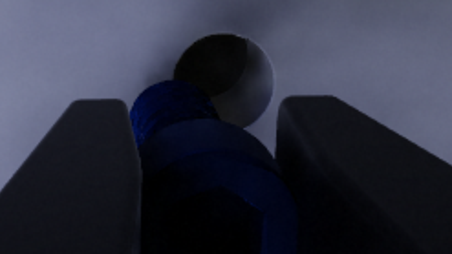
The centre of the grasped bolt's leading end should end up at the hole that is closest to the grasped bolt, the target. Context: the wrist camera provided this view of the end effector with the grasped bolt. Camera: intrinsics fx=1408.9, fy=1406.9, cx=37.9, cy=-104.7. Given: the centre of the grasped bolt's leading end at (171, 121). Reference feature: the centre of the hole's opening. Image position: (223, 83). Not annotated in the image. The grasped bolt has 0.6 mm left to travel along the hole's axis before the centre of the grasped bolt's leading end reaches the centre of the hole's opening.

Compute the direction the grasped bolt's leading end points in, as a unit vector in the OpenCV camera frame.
[-0.01, -0.12, 0.99]
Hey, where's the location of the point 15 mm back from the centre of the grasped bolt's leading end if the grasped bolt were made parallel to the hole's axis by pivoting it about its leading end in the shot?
(192, 166)
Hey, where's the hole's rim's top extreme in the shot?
(224, 34)
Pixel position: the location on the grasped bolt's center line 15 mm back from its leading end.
(191, 174)
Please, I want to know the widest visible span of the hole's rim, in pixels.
99 px
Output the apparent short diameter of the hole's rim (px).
97 px
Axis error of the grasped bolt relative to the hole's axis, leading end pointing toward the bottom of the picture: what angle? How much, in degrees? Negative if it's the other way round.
-3
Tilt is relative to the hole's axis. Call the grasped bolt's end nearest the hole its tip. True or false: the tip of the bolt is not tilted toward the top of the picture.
False
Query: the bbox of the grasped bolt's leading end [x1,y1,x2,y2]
[126, 77, 216, 165]
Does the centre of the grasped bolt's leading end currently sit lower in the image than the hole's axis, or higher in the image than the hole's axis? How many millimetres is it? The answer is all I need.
Lower, 3.4 mm
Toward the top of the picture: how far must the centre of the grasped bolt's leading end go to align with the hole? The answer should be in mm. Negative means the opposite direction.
3.4
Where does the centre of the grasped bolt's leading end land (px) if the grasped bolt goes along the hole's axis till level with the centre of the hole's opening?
(170, 120)
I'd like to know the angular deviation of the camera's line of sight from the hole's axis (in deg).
15 degrees
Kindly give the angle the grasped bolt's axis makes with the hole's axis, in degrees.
3 degrees
